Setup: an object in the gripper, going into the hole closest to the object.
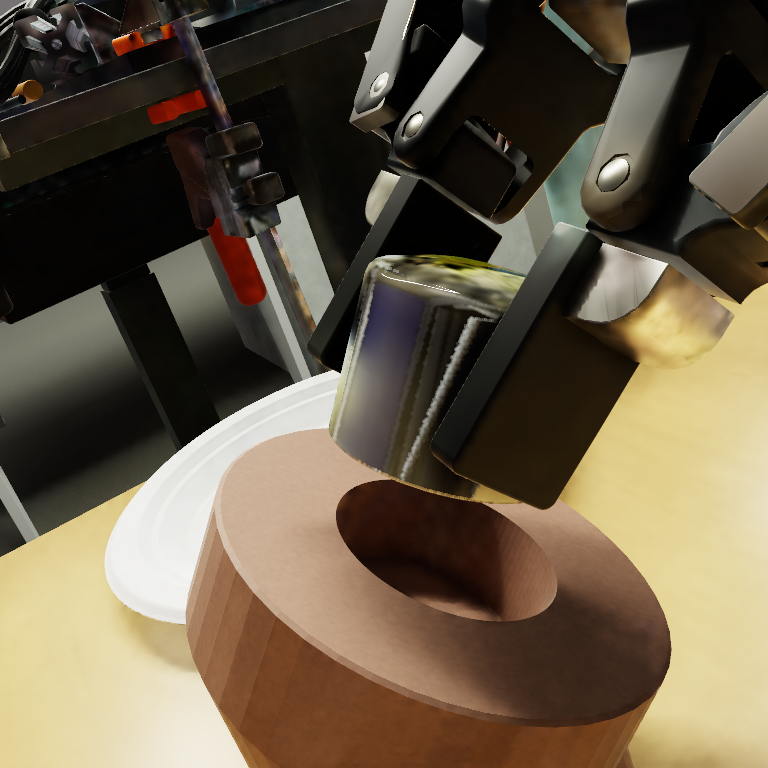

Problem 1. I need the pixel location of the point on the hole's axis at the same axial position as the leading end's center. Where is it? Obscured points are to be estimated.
(485, 448)
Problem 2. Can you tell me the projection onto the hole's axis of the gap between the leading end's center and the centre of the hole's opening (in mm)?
21
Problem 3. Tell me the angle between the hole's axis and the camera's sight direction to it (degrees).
60.7
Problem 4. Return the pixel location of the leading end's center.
(439, 454)
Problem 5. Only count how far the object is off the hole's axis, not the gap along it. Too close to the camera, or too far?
Too close.
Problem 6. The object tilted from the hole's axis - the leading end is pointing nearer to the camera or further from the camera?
Nearer
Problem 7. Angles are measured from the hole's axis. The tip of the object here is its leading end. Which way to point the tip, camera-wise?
Away from the camera.
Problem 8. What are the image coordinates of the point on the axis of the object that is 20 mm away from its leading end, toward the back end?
(469, 342)
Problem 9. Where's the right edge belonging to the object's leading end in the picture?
(551, 487)
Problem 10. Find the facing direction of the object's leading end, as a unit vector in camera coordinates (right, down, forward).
[-0.23, 0.94, 0.25]
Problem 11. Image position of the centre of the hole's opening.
(447, 542)
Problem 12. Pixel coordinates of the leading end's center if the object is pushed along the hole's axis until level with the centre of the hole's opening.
(401, 554)
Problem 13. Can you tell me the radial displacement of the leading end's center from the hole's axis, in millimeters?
12
